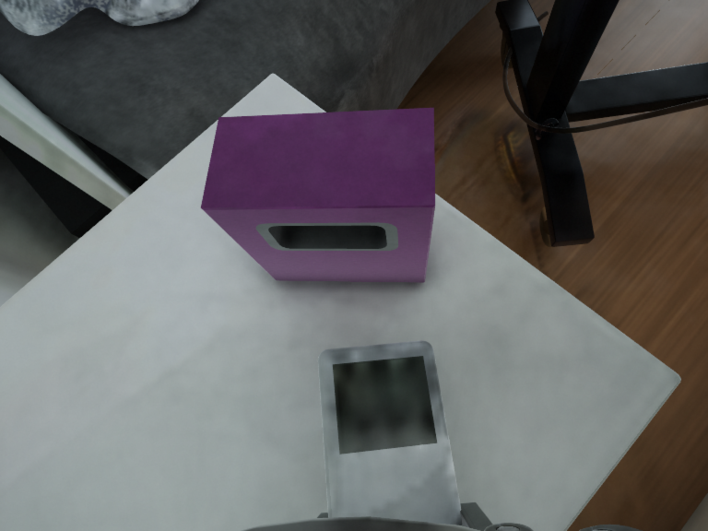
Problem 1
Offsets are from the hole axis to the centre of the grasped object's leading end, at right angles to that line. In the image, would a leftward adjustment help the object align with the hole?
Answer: Yes

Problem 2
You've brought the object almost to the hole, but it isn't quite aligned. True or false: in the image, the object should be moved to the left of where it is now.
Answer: True

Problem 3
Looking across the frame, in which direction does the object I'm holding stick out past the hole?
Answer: To the right.

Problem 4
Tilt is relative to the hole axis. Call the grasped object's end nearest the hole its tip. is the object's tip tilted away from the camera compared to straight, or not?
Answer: yes

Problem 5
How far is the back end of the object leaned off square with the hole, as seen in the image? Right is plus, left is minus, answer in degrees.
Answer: 9°

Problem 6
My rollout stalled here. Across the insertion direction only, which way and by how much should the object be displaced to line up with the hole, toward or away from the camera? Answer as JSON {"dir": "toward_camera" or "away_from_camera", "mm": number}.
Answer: {"dir": "away_from_camera", "mm": 2.8}
